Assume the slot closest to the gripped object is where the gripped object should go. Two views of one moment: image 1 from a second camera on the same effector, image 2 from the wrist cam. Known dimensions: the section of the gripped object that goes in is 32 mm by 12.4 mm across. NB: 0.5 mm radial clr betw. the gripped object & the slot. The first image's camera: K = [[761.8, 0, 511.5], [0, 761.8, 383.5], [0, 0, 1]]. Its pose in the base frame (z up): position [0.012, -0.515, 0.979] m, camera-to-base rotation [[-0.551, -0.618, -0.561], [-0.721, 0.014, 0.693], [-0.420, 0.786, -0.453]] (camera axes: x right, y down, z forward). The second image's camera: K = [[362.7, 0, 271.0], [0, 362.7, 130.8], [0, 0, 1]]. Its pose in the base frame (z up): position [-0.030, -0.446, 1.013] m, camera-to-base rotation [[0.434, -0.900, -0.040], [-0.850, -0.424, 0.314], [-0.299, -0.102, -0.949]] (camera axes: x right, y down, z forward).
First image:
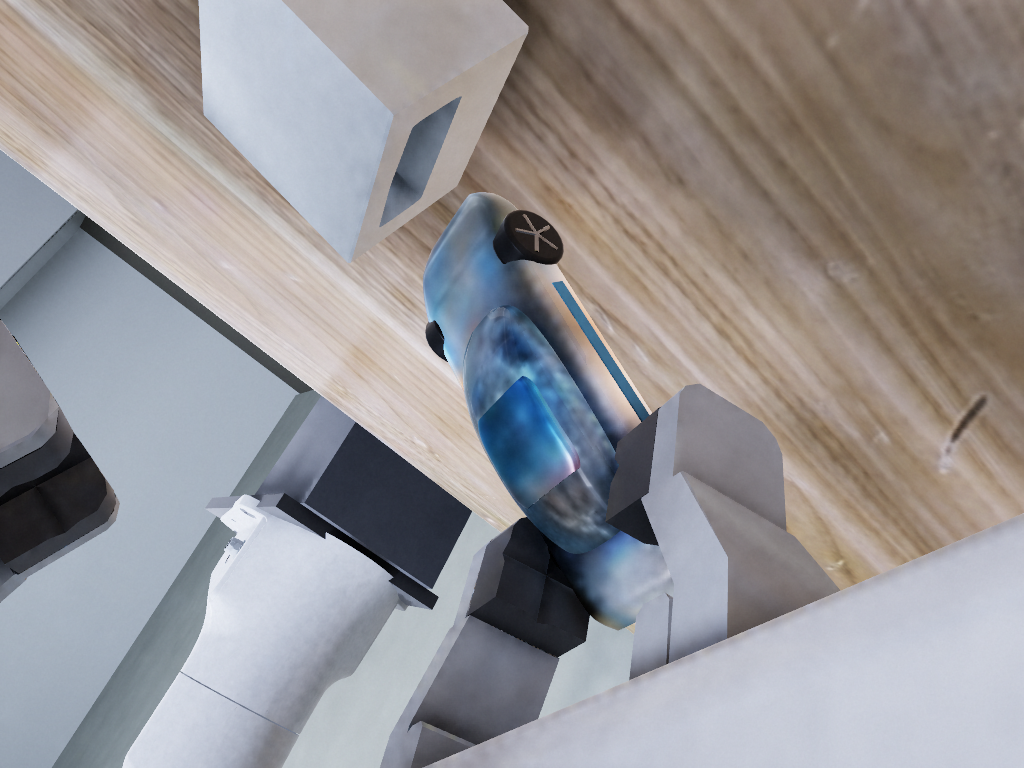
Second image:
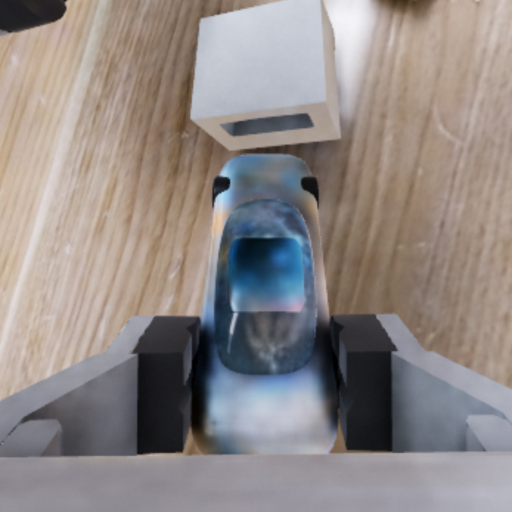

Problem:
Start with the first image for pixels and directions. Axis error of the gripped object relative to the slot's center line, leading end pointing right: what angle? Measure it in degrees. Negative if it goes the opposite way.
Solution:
12.0
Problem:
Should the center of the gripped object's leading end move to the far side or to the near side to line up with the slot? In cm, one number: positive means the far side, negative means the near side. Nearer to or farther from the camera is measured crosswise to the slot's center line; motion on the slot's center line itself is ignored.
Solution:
0.34
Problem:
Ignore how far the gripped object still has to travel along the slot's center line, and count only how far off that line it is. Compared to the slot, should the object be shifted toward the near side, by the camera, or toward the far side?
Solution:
Toward the far side, 3.4 mm.
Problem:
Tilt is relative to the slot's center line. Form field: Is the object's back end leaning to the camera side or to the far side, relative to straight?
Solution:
The back end leans 16.9° to the camera side.
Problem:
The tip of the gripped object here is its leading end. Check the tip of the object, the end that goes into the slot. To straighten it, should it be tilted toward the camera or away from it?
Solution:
Toward the camera
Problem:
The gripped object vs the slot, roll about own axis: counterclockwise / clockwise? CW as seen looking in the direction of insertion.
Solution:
Clockwise
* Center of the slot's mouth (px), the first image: (415, 167)
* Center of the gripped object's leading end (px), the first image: (450, 224)
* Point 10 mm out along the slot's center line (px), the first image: (452, 205)
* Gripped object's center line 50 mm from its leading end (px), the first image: (587, 456)
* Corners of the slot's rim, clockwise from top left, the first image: (409, 127), (463, 93), (421, 198), (375, 231)
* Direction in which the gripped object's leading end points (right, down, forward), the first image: [-0.48, -0.83, 0.28]
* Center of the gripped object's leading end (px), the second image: (265, 155)
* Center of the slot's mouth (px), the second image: (266, 125)
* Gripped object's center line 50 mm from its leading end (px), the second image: (265, 313)
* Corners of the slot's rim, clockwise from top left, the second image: (217, 123), (307, 111), (315, 127), (232, 136)
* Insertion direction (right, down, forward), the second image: [0.01, -0.92, 0.39]
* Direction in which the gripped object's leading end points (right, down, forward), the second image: [-0.01, -0.73, 0.69]
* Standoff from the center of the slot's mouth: 1.30 cm
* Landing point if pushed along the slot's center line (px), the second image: (266, 120)
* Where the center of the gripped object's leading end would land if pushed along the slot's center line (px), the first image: (401, 174)
